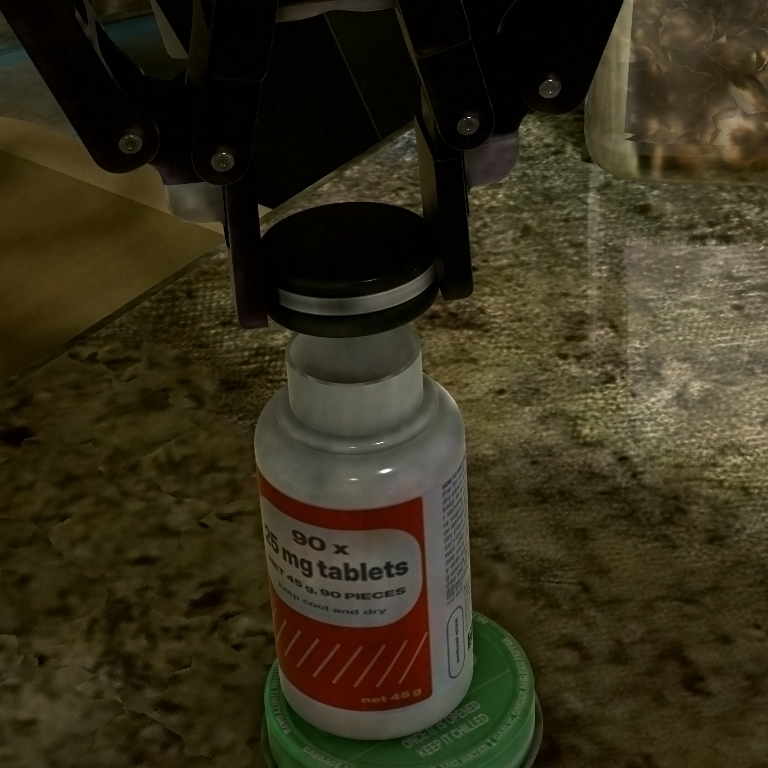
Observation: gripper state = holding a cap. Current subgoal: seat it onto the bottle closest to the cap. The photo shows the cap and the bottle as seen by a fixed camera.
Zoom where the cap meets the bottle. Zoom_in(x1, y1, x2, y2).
zoom_in(200, 220, 460, 480)
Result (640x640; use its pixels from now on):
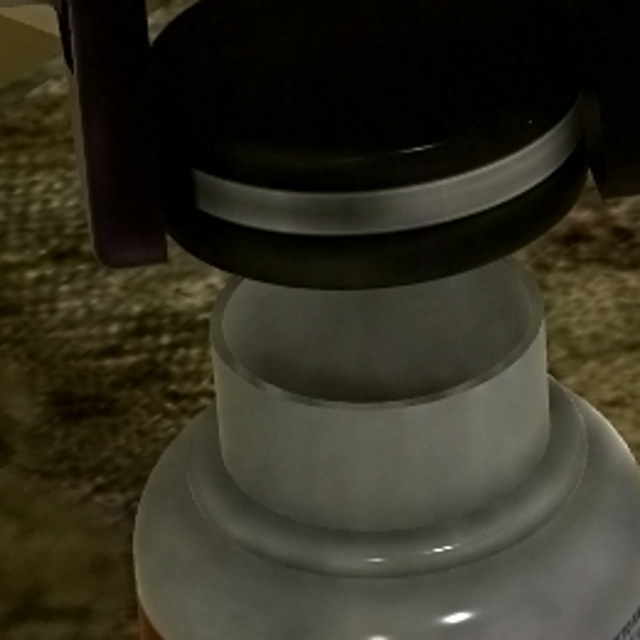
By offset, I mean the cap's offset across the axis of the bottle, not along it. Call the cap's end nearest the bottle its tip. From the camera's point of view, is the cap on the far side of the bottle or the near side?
The near side
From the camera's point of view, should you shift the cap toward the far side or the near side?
The far side
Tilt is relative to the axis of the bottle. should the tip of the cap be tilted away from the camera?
yes
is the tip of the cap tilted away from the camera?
no
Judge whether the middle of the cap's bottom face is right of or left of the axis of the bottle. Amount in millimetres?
0.5 mm right
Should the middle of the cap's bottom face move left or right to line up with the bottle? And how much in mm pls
0.5 mm left
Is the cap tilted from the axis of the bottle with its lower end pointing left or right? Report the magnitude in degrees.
1° right
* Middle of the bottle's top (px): [376, 313]
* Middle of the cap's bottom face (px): [371, 185]
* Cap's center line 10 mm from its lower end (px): [362, 88]
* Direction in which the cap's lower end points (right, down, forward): [0.07, 0.86, 0.51]
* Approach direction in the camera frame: [0.06, 0.82, 0.57]
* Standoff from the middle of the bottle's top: 17.1 mm
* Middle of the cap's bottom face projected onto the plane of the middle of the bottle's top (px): [383, 339]
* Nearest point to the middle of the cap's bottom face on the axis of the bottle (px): [364, 159]
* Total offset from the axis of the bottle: 4.5 mm
